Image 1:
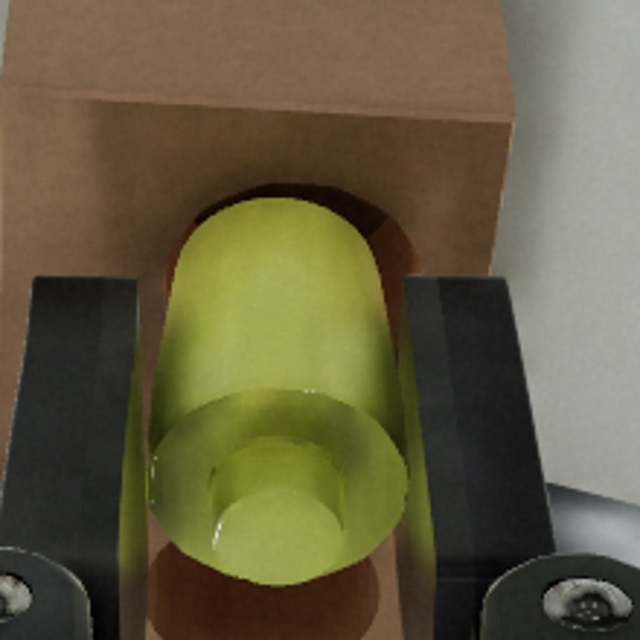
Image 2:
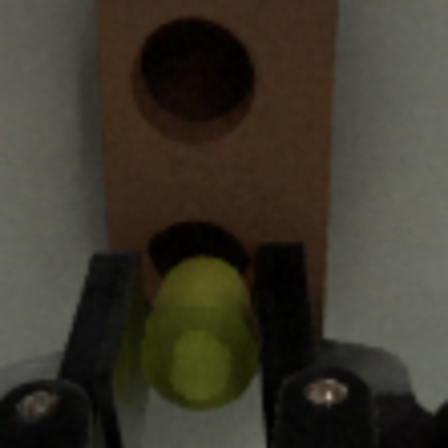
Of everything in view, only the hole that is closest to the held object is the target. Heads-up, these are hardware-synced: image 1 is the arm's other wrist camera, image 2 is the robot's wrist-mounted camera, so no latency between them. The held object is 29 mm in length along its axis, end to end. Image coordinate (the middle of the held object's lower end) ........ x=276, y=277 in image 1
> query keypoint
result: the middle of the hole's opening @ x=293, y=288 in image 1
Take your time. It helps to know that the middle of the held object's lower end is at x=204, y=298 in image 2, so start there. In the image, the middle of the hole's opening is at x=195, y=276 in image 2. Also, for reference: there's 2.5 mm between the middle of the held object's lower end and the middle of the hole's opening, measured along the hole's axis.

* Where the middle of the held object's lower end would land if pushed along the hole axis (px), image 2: x=205, y=292
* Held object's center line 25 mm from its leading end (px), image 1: x=277, y=500

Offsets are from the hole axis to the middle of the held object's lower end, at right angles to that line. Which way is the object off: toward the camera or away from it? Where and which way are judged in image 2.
Away from the camera, 2.8 mm.

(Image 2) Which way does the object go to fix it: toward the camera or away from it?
Toward the camera, 2.8 mm.
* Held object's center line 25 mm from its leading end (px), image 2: x=199, y=362
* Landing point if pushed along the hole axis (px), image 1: x=275, y=257
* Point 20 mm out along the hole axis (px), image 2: x=189, y=322
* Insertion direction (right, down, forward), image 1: [-0.02, -0.63, 0.78]
